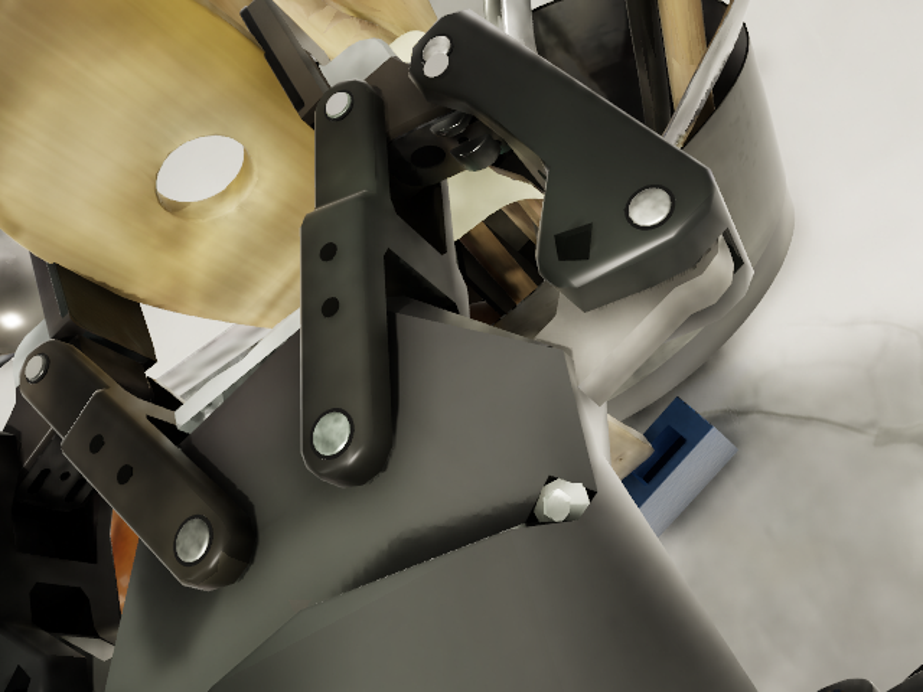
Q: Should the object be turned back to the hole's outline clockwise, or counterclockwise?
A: counterclockwise

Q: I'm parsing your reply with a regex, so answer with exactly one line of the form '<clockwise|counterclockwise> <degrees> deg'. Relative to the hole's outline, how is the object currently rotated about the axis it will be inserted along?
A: clockwise 8.6 deg

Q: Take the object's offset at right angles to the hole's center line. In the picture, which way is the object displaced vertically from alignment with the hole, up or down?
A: Down

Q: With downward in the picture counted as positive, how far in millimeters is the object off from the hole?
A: +2.3 mm

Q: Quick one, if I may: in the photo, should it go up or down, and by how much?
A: Up, 2.3 mm

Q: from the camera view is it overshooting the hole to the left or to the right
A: to the left

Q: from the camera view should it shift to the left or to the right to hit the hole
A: to the right

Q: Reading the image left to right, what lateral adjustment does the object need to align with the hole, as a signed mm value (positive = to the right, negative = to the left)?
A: +11.2 mm
